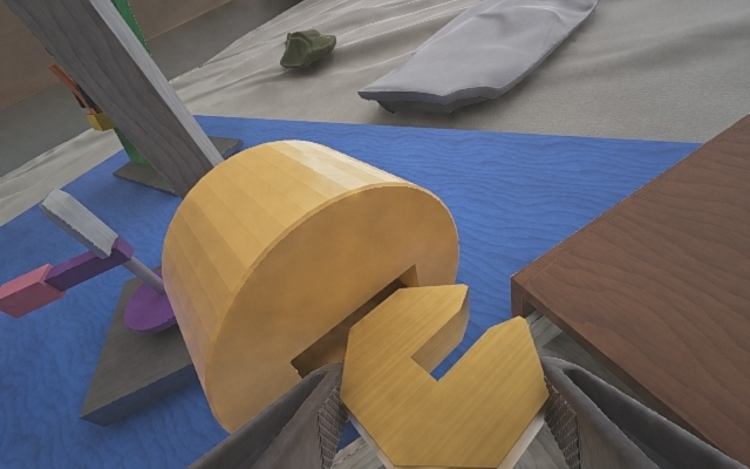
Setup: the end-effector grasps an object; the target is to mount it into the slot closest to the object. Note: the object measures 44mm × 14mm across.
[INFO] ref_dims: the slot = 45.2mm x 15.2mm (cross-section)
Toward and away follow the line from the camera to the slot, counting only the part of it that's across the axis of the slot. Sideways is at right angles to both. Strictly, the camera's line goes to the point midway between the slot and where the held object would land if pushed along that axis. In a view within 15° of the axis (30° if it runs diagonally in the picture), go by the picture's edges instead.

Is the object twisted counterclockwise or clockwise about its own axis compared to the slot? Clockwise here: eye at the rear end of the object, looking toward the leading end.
Clockwise
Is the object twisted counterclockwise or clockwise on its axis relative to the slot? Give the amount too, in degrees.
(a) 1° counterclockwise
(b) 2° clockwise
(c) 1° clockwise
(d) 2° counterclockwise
b
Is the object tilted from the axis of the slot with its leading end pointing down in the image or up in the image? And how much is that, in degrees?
Down, 2°
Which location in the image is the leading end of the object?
[379, 322]
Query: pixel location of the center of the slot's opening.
[364, 323]
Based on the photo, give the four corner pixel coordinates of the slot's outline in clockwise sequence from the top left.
[289, 361], [415, 263], [420, 294], [308, 389]
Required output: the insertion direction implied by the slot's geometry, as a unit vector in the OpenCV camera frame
[-0.62, -0.40, 0.67]
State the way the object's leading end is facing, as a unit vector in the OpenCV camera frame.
[-0.64, -0.37, 0.67]
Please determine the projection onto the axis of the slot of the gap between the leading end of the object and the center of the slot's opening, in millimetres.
4.4 mm
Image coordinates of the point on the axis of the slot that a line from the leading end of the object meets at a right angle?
[373, 332]
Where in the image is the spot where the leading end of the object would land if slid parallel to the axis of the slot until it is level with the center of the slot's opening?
[370, 314]
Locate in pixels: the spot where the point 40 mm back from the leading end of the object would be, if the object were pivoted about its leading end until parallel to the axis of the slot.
[501, 434]
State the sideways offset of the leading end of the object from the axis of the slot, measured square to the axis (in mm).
3.4 mm
